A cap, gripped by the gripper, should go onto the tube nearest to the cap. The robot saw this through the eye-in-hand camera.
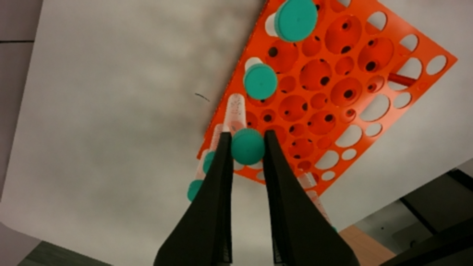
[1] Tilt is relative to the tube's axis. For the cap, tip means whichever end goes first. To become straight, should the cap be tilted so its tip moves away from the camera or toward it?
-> It should be tilted so its tip moves toward the camera.
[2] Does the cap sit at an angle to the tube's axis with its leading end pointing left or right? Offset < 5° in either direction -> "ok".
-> ok
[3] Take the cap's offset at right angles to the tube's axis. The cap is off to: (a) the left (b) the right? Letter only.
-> b
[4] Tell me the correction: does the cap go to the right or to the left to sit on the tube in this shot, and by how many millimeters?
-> To the left, 8.7 millimeters
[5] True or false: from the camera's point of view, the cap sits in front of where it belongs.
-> False
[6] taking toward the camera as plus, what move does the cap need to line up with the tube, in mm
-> +1.9 mm
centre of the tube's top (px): (234,130)
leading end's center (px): (247,143)
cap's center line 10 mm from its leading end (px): (247,150)
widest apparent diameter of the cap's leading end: 33 px
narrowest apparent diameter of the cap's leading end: 31 px
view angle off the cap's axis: 21.7°
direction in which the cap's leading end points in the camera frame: [0.05, -0.31, 0.95]
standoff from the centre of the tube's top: 14.3 mm
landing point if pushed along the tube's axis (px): (246,132)
